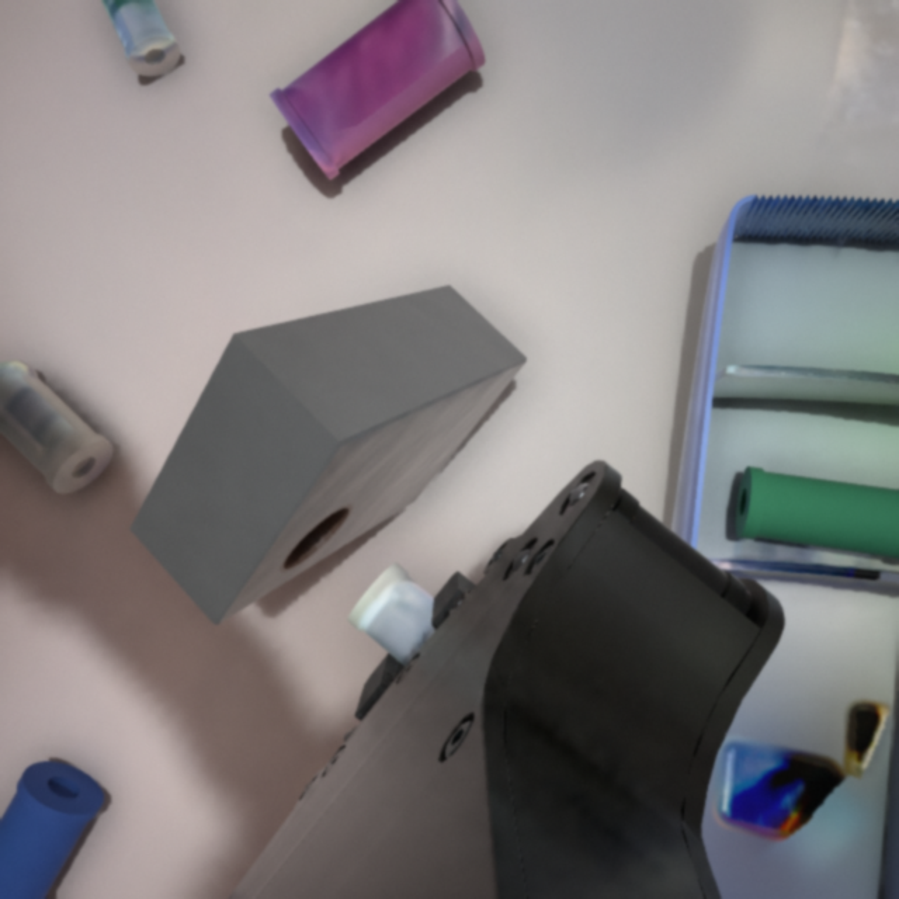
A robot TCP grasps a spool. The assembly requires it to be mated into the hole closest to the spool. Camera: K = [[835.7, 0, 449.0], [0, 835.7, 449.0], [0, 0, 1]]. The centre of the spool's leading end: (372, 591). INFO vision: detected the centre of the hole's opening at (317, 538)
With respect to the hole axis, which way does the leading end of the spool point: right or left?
Left
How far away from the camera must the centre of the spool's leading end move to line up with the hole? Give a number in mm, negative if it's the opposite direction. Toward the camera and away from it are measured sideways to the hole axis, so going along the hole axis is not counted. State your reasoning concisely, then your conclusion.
Leading end at (372, 591), hole at (317, 538)
Gap along the axis ≈ 15.9 mm
Pushed straight in, it lands at (318, 534)
Its miss has a component of 1.6 px towards the camera
Scale that way ≈ 1.04 px/mm
Offset = 1.6 / 1.04 = 1.5 mm
Final answer: 1.5
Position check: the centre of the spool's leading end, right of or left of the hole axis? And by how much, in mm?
Right, 0.7 mm
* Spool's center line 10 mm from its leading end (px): (410, 624)
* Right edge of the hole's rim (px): (348, 508)
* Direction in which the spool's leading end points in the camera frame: [-0.77, -0.61, 0.16]
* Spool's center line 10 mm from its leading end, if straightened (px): (407, 628)
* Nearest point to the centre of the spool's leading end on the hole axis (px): (370, 595)
